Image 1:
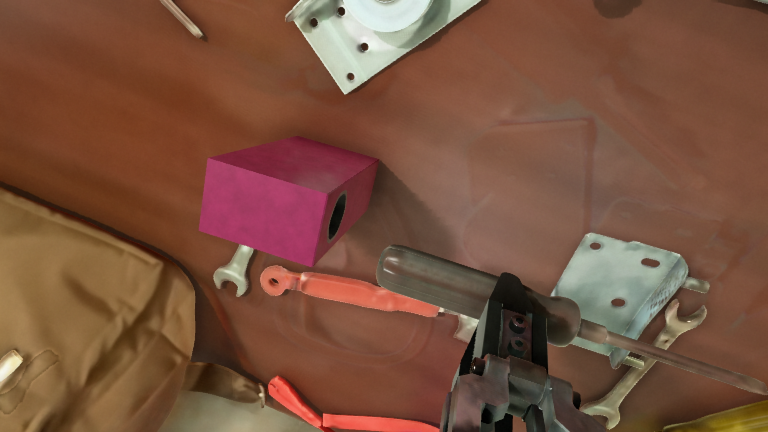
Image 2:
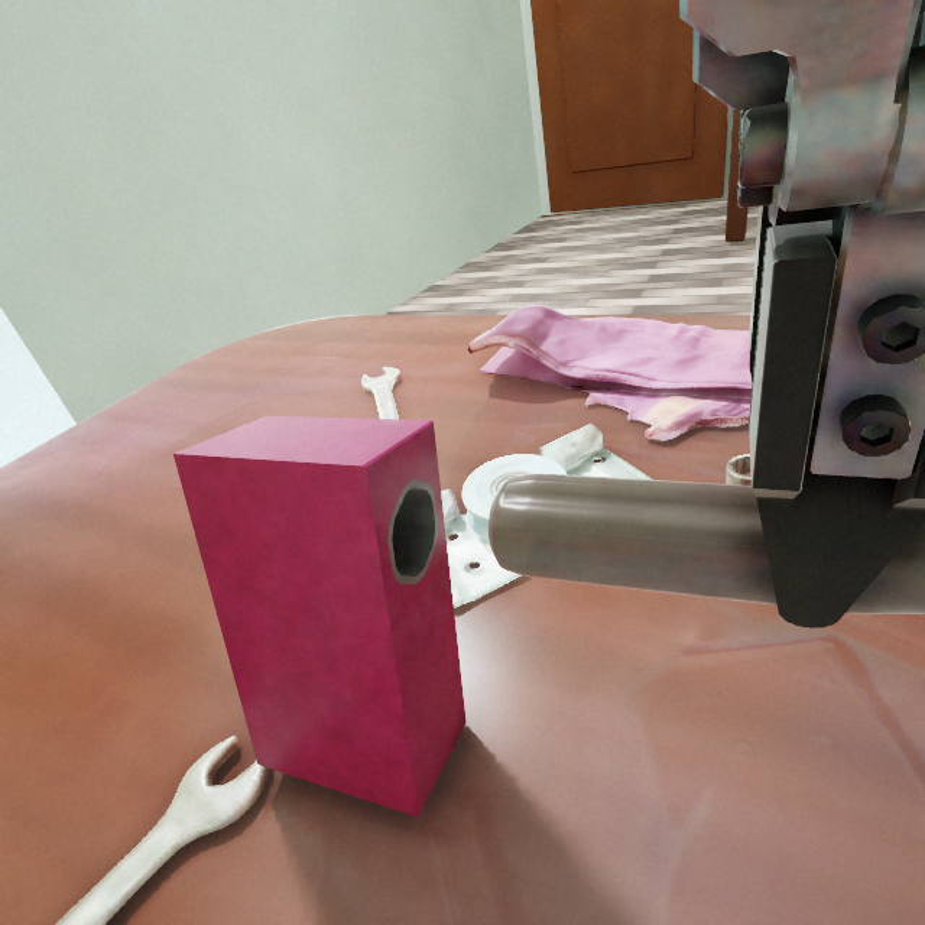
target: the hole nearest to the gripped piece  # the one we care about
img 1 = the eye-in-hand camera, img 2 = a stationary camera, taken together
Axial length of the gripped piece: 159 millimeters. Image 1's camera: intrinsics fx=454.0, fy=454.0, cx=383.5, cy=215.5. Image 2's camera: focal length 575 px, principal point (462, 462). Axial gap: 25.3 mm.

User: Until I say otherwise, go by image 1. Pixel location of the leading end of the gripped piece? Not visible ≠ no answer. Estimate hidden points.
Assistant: (379, 262)

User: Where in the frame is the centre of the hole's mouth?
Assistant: (337, 216)

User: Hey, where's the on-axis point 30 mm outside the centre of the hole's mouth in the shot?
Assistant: (400, 235)

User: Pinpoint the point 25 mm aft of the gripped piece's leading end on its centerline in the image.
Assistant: (434, 280)

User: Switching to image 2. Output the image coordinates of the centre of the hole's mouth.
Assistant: (415, 532)

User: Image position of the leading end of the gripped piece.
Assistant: (497, 522)

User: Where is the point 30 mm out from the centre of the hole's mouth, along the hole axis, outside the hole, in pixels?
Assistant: (536, 546)

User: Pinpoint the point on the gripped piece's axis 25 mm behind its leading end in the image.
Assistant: (625, 533)

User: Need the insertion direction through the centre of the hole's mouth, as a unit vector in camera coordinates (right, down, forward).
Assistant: [-0.92, -0.05, 0.39]

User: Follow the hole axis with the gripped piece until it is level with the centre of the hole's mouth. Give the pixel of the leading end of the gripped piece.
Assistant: (387, 511)

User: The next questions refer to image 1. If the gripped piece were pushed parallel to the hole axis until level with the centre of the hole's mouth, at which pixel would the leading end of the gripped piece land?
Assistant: (325, 245)

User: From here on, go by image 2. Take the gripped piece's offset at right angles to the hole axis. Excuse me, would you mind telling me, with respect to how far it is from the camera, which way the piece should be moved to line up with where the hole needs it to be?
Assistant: Farther from the camera

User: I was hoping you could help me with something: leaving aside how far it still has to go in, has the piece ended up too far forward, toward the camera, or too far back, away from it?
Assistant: forward

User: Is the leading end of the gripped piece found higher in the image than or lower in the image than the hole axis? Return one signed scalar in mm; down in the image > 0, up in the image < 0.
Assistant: -4

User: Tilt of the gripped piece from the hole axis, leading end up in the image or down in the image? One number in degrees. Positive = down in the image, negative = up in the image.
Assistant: 1

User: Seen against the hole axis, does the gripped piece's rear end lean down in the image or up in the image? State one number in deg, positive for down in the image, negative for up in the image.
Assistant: -1
